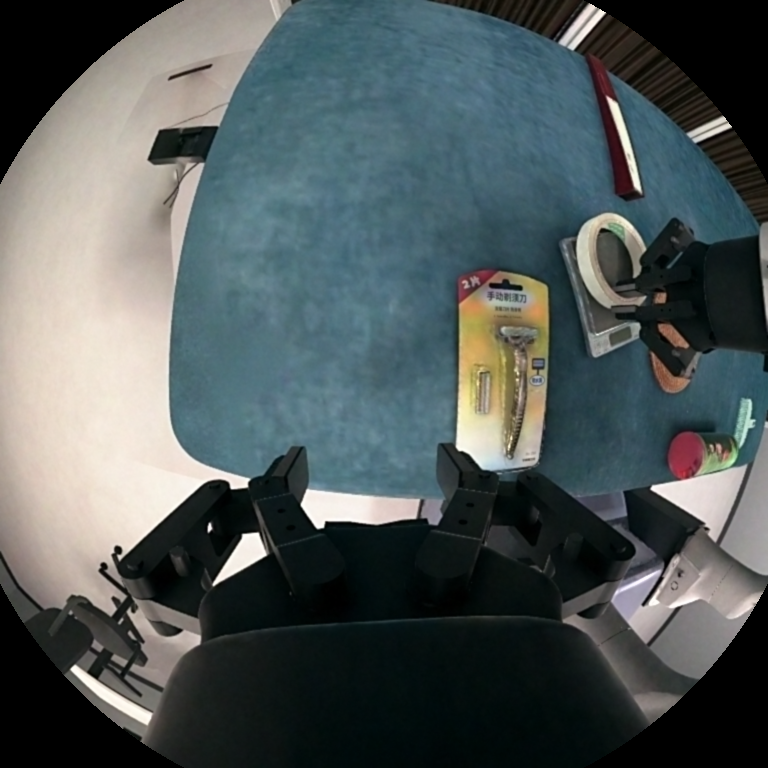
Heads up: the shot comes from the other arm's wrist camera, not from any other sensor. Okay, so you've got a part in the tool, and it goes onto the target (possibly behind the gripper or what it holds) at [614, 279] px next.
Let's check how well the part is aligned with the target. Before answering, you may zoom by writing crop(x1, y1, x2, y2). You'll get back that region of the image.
crop(470, 190, 690, 410)
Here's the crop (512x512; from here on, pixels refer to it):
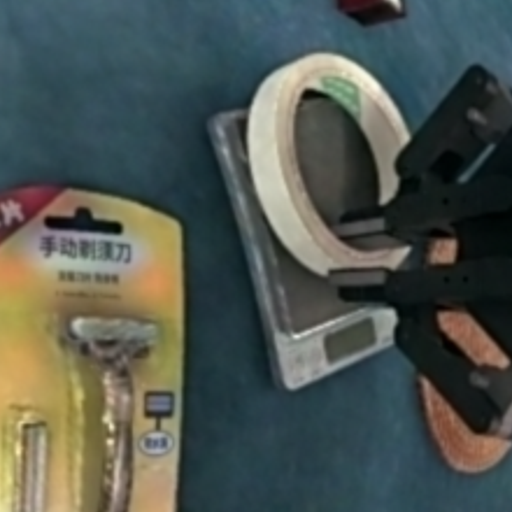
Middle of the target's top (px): (336, 209)
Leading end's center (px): (327, 169)
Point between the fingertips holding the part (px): (351, 260)
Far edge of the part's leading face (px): (387, 158)
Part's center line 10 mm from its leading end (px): (341, 166)
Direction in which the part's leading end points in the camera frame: [-0.02, -0.17, 0.99]
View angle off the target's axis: 49°
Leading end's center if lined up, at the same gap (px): (343, 208)
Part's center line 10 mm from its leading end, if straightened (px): (341, 166)
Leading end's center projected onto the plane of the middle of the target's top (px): (319, 171)

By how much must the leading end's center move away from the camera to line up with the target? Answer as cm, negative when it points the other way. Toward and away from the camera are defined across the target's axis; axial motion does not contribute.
0.48

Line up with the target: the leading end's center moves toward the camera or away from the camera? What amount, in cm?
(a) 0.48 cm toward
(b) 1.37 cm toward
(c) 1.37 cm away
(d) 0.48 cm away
d

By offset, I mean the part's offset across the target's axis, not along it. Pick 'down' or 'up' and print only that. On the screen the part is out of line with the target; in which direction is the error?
up

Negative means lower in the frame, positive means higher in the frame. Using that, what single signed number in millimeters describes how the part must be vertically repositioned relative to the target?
-18.4 mm

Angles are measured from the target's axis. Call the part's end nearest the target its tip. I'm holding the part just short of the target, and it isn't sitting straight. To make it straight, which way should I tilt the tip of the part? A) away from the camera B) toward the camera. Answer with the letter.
B

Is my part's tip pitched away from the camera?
Yes.
